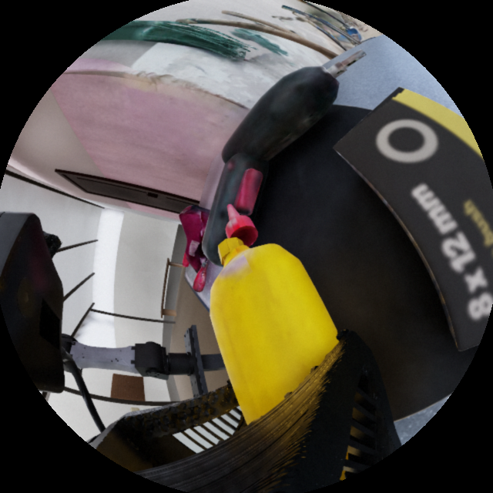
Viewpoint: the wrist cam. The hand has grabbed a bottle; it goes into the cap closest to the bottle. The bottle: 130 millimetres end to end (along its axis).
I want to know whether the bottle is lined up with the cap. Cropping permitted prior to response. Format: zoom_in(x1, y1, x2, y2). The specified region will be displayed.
zoom_in(170, 180, 320, 330)
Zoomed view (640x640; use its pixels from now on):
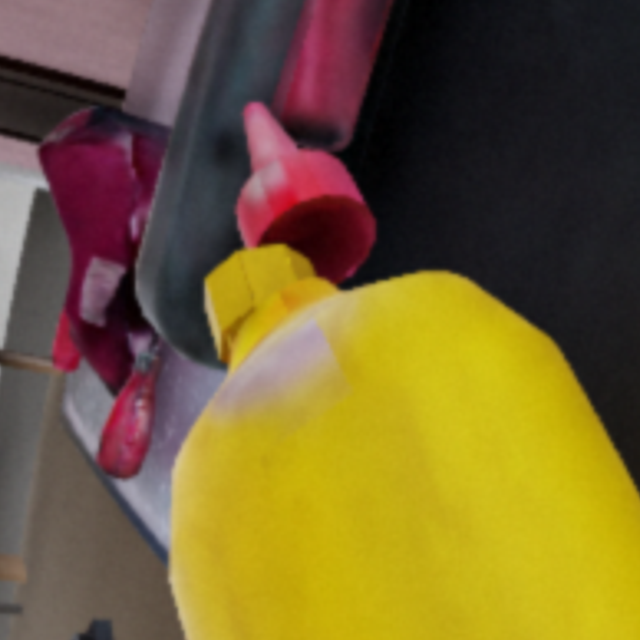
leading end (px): (257, 283)
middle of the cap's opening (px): (315, 247)
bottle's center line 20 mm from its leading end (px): (301, 409)
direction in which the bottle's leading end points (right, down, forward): [-0.32, -0.75, 0.58]
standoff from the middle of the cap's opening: 7 mm
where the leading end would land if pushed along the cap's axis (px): (243, 246)
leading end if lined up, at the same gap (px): (331, 283)
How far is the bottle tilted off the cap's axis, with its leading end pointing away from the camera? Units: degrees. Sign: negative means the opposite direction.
-4
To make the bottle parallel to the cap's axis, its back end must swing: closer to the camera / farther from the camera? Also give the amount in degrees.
4° closer
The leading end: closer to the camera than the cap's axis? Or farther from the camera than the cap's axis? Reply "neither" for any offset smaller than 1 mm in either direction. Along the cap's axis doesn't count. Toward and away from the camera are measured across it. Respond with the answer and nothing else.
closer
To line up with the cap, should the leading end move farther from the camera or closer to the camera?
farther
